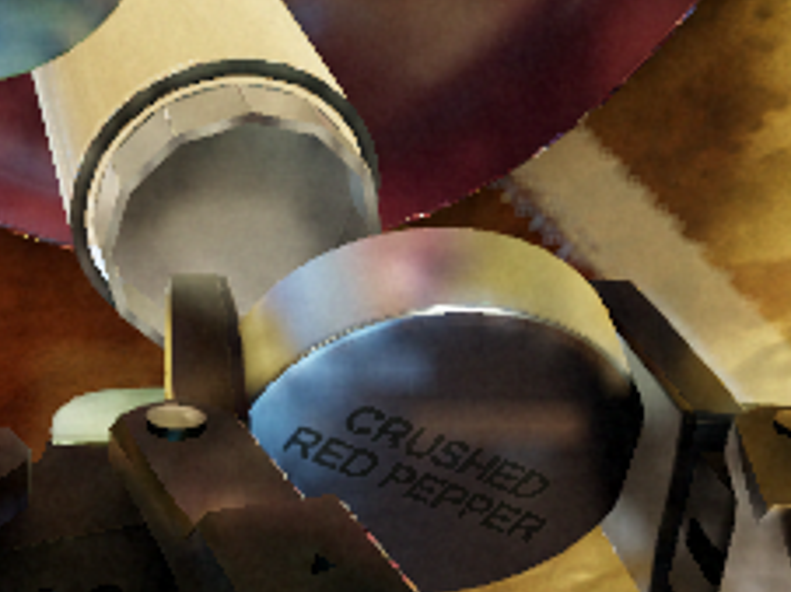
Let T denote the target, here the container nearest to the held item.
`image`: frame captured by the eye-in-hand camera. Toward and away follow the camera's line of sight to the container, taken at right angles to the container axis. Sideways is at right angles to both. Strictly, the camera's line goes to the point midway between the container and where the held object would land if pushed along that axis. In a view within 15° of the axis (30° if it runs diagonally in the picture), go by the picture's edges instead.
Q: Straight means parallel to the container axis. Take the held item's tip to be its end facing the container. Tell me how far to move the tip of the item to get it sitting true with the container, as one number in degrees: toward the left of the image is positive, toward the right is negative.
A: 11°
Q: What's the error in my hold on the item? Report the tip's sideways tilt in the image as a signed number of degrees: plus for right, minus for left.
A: 11°
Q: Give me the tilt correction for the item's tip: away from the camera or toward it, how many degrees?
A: Away from the camera, 3°
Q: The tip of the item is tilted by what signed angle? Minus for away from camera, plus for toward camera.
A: +3°
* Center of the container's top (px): [242, 244]
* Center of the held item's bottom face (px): [414, 384]
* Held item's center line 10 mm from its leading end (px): [429, 449]
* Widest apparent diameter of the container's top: 285 px
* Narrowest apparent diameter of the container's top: 237 px
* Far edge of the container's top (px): [295, 346]
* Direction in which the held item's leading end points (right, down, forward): [-0.01, -0.65, 0.76]
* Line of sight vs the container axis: 33 degrees
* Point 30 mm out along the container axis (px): [300, 376]
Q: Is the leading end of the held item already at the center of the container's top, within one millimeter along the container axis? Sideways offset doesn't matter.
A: No
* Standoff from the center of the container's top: 36 mm
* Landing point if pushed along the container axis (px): [326, 224]
